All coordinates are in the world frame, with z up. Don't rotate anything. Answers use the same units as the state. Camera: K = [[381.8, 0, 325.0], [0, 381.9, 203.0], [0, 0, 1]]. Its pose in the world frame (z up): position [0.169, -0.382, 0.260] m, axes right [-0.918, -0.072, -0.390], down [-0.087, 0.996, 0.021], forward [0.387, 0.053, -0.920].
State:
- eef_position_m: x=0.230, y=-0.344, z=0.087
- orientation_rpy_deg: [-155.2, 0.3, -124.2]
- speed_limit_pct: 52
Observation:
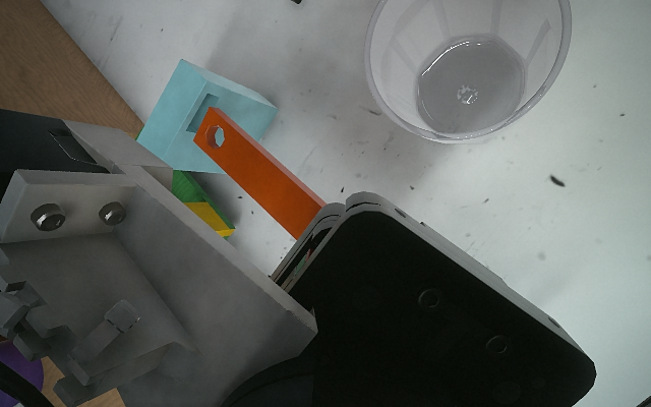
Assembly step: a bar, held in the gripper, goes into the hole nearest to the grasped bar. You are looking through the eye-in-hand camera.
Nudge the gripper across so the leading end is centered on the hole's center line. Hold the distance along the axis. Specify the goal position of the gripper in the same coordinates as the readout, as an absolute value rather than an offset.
x=0.229, y=-0.345, z=0.081
